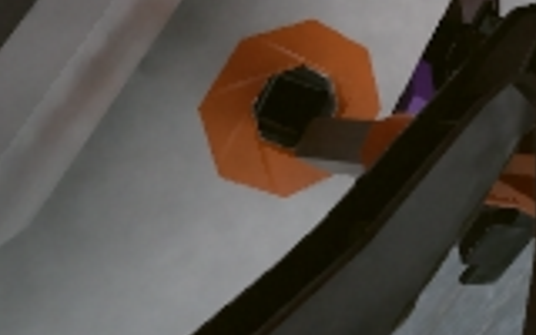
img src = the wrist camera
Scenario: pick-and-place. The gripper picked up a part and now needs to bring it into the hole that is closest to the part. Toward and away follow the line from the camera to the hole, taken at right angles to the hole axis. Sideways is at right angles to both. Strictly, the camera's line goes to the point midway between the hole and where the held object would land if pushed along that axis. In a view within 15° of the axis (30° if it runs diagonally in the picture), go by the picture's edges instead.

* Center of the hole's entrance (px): (299, 108)
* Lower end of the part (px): (312, 144)
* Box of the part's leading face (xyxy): [288, 119, 334, 168]
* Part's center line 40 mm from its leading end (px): (469, 158)
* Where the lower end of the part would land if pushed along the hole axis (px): (299, 138)
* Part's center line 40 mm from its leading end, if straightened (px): (442, 202)

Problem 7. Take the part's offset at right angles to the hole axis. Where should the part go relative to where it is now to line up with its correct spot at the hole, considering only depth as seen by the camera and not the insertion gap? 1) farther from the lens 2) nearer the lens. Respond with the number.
2

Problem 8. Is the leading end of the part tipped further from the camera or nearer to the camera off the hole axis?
Nearer

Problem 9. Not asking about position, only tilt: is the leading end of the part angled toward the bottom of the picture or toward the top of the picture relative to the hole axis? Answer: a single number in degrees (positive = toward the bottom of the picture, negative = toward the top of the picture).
11

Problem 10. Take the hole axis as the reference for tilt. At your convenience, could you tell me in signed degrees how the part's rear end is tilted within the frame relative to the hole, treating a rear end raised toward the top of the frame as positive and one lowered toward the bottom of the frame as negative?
+11°
